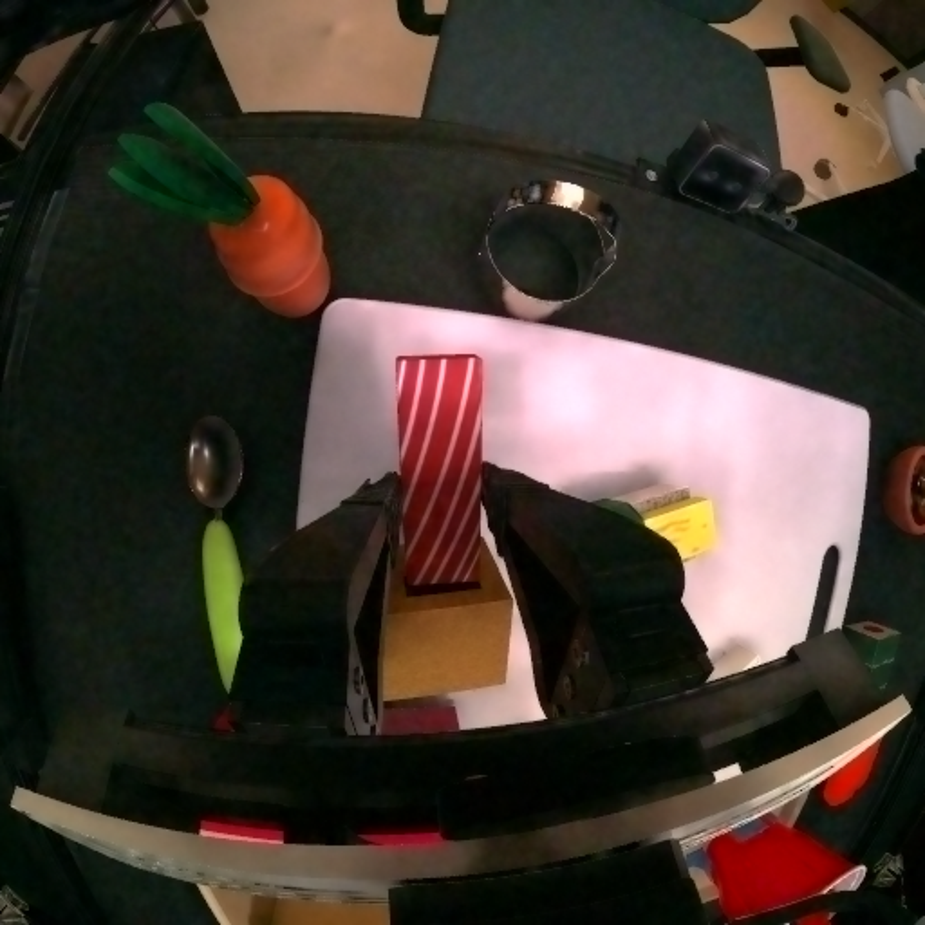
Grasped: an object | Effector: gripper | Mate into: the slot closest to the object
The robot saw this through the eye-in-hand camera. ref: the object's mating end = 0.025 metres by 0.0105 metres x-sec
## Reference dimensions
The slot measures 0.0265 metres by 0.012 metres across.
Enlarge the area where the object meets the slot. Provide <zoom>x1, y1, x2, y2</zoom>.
<zoom>320, 290, 700, 670</zoom>
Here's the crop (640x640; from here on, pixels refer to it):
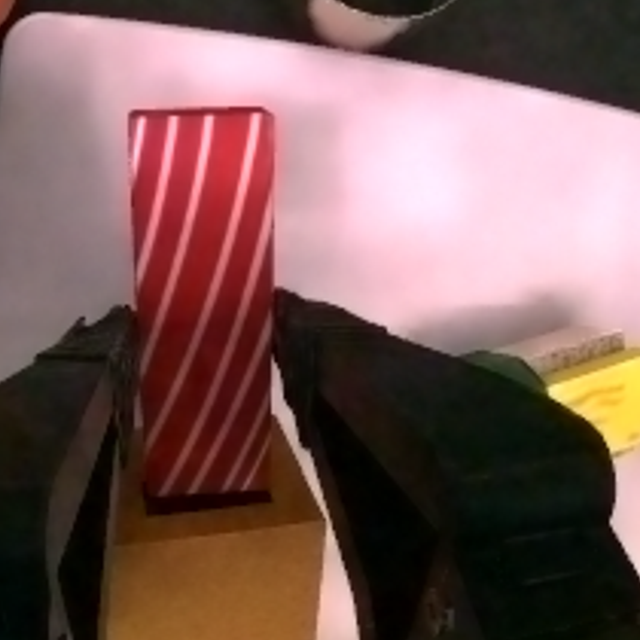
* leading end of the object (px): (206, 481)
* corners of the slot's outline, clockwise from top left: (140, 482), (261, 468), (274, 501), (146, 517)
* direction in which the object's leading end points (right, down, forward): [0.00, 0.94, 0.35]
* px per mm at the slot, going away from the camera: 2.9
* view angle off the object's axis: 55.3°
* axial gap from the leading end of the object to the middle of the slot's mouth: 2.6 mm
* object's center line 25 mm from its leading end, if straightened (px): (204, 377)
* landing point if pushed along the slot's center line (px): (206, 491)
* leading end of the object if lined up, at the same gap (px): (205, 482)
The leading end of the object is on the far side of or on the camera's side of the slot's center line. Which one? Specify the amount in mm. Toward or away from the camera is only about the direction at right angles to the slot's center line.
0.4 mm to the far side
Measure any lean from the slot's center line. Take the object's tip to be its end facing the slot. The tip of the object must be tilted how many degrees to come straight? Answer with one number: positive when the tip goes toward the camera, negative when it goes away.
-2.3°
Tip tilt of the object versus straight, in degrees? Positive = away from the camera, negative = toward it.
-2.3°
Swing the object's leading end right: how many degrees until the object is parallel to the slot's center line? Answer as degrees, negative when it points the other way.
0.1
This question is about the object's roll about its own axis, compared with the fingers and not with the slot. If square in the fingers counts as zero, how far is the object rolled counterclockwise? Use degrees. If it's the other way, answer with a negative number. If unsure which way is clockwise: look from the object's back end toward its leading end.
2.7
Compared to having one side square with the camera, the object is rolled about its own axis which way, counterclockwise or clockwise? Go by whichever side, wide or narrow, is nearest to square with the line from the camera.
counterclockwise
